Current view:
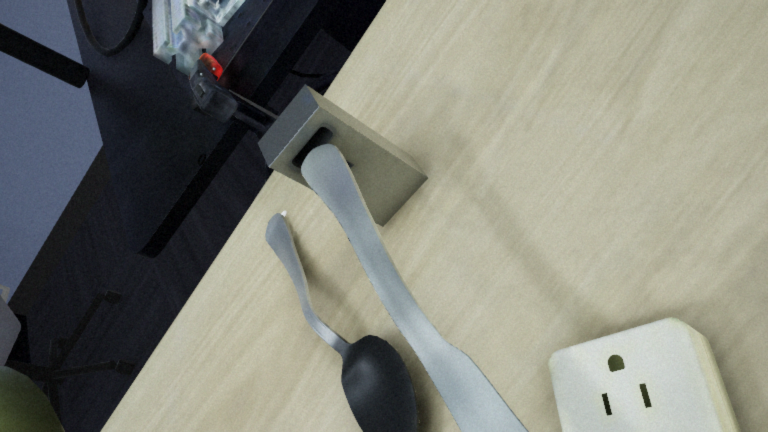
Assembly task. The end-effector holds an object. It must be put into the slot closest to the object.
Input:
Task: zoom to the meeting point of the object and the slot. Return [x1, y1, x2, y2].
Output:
[210, 60, 410, 260]
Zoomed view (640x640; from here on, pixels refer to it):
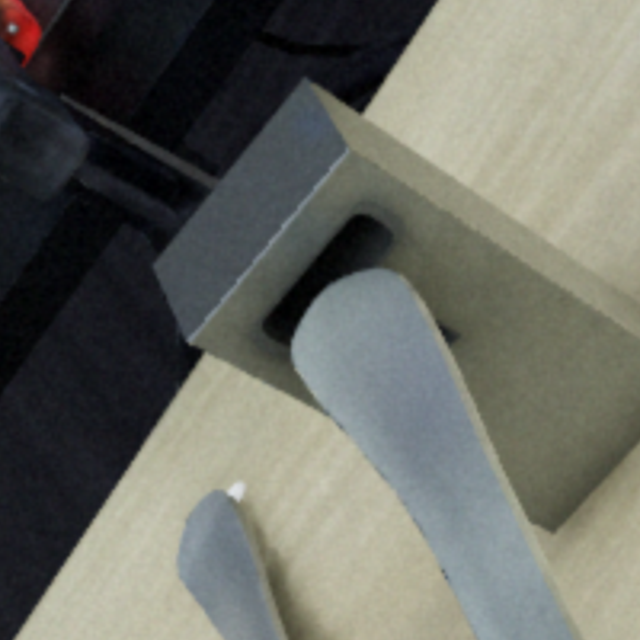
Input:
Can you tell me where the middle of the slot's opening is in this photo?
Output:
(328, 282)
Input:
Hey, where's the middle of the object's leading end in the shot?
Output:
(333, 291)
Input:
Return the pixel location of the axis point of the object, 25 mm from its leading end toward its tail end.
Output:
(394, 395)
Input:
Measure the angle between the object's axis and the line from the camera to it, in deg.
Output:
40
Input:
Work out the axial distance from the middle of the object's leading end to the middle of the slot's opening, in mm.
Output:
3
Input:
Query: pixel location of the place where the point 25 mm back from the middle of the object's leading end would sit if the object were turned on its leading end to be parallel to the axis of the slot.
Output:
(389, 391)
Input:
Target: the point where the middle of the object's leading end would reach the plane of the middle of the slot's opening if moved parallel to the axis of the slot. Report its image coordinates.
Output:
(327, 279)
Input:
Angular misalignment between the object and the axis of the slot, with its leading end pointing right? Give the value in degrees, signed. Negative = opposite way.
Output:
-1
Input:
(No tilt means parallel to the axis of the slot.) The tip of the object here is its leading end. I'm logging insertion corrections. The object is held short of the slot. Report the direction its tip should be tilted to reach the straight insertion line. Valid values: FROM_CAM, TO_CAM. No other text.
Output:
FROM_CAM
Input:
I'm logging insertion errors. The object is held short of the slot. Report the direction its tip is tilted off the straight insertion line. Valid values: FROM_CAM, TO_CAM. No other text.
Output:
TO_CAM
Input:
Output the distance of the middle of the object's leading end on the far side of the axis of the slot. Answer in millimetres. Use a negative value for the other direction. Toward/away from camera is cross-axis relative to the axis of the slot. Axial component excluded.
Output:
-1
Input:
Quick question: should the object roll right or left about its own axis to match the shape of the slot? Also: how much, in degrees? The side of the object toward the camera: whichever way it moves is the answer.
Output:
14° left
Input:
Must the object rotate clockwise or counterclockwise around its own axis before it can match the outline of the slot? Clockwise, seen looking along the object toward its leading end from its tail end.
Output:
Counterclockwise
